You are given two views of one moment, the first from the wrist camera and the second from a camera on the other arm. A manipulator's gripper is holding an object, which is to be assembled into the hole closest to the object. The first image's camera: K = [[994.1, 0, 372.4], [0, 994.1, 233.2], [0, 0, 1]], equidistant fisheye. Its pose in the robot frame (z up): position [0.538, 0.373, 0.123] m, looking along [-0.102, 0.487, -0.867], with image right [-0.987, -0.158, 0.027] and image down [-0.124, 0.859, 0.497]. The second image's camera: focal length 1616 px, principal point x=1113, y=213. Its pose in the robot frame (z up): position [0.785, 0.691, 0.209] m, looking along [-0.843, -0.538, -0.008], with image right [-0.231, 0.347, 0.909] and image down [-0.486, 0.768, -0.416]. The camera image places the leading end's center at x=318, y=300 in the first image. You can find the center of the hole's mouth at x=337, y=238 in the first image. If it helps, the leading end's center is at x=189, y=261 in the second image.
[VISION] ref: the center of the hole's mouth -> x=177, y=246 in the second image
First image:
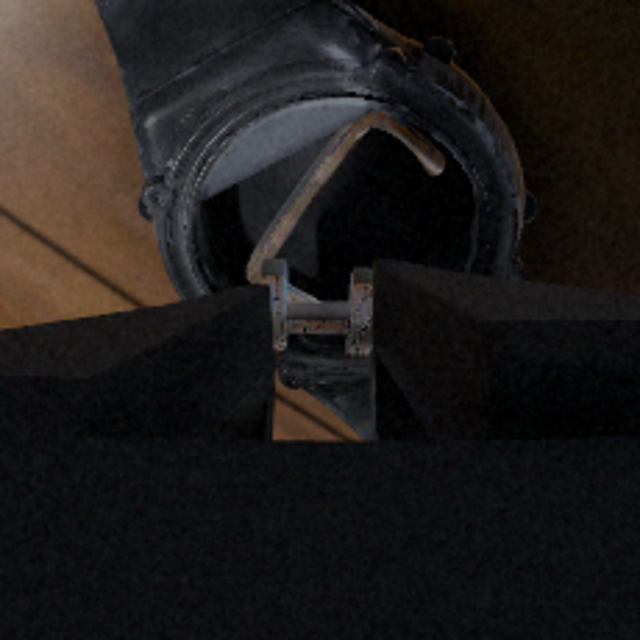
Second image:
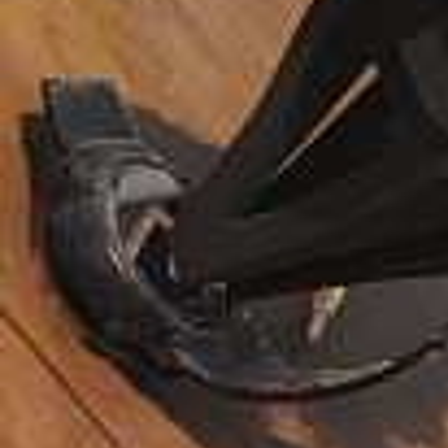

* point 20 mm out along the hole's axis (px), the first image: x=336, y=332
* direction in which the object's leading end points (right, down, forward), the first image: [-0.03, -0.60, 0.80]
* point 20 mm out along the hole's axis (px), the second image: x=260, y=208
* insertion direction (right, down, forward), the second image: [-0.91, 0.42, 0.01]
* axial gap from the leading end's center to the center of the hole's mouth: 3.7 mm
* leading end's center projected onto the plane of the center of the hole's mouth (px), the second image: x=174, y=268
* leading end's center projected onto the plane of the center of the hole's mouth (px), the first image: x=318, y=284

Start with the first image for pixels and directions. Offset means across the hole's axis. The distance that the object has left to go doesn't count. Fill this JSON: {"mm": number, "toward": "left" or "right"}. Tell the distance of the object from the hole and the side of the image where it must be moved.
{"mm": 2.2, "toward": "right"}

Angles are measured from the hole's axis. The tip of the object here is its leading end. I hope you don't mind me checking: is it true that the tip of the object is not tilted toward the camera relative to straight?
No

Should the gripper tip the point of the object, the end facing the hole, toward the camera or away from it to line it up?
Away from it

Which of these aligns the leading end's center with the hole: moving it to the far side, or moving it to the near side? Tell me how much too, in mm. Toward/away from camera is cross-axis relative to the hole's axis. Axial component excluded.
near side, 6.8 mm

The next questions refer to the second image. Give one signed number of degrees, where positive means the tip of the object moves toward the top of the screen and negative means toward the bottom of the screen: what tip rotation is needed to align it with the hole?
-6

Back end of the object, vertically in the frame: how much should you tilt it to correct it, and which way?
6°, up
